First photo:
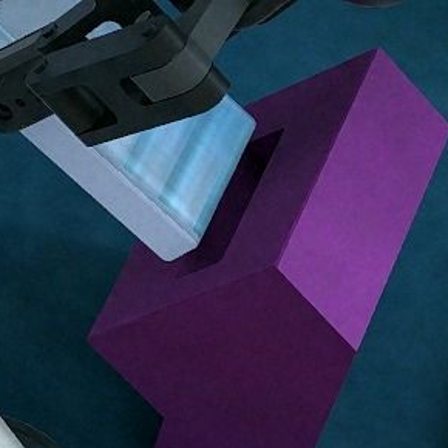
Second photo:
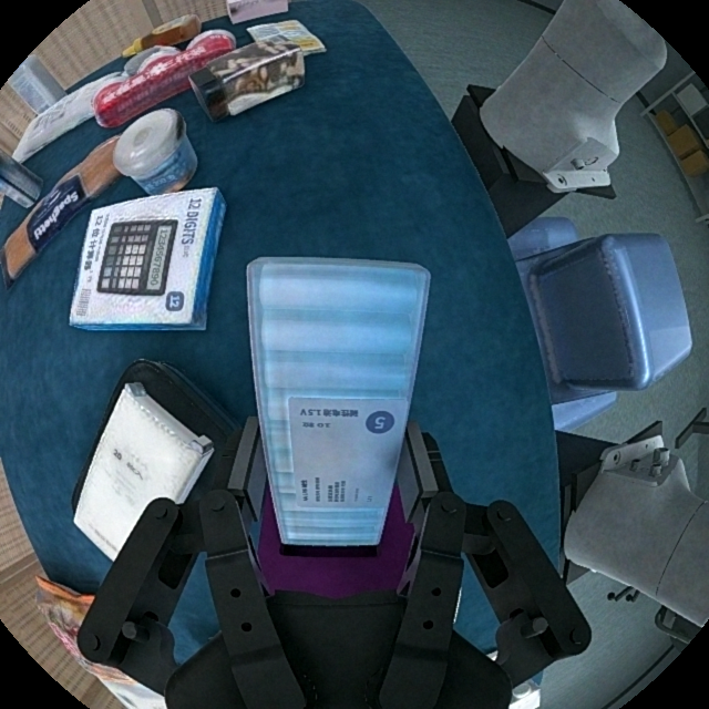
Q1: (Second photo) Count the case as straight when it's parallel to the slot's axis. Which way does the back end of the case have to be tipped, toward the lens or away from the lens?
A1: Toward the lens
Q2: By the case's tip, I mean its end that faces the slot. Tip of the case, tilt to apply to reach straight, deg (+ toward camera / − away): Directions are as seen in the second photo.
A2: -5°
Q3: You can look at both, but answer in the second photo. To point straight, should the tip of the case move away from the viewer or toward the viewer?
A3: away
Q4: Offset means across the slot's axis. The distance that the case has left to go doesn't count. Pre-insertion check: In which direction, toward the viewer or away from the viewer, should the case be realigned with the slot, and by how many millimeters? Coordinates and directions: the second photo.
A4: Toward the viewer, 2 mm
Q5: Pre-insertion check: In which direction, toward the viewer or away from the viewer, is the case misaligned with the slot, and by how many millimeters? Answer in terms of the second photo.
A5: Away from the viewer, 2 mm
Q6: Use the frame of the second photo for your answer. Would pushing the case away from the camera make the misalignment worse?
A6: Yes
